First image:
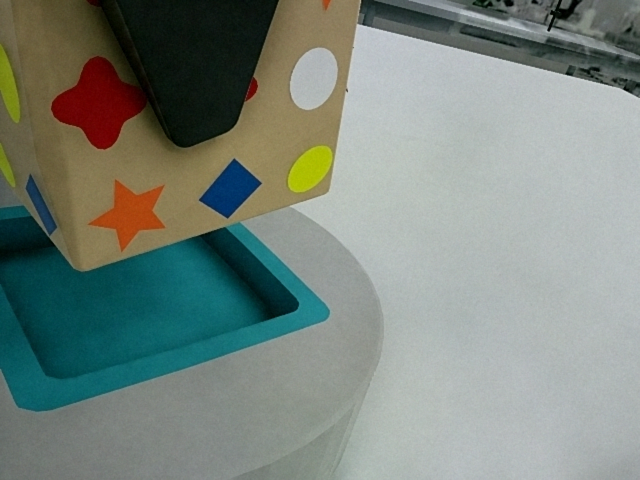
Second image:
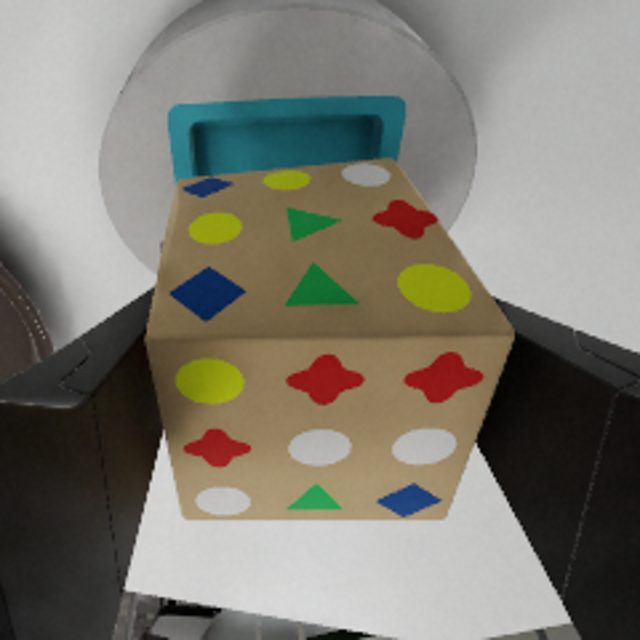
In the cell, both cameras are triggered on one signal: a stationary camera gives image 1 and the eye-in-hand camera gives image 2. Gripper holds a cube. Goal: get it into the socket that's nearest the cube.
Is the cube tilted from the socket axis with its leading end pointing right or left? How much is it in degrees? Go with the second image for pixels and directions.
Left, 1°

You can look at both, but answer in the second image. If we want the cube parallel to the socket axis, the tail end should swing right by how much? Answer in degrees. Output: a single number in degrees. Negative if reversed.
-1

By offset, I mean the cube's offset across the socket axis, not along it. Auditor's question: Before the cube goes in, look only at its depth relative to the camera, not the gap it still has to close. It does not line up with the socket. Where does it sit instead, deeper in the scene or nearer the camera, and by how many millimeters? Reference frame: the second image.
Deeper in the scene, 0.8 mm

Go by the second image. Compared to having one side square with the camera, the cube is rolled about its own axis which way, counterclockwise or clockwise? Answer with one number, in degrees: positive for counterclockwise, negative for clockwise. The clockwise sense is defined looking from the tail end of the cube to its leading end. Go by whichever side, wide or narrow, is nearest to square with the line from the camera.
-4

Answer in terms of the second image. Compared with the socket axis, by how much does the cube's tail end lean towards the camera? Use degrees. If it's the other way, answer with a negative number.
7

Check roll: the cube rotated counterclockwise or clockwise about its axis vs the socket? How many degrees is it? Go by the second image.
Counterclockwise, 3°

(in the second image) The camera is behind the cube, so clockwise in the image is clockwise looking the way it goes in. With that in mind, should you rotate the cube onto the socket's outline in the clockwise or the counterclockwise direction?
Rotate it in the clockwise direction.
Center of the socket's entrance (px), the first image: x=141, y=265
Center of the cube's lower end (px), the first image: x=154, y=171
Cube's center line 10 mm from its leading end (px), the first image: x=152, y=128
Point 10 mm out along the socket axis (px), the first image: x=144, y=230
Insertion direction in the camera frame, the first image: [-0.23, 0.85, 0.48]
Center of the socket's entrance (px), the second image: x=283, y=196
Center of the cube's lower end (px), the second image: x=289, y=252
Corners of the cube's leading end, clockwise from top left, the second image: x=176, y=176, x=393, y=155, x=382, y=315, x=207, y=327
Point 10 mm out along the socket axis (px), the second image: x=285, y=216
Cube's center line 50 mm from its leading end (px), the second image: x=314, y=413
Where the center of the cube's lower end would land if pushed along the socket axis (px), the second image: x=282, y=198
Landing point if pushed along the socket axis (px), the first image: x=145, y=265

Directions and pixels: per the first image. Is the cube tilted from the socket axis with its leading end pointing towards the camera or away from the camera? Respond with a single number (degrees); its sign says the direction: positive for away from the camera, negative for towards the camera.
3

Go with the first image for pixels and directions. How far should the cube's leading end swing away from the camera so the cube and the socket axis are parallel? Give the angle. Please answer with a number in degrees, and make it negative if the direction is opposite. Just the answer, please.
-3
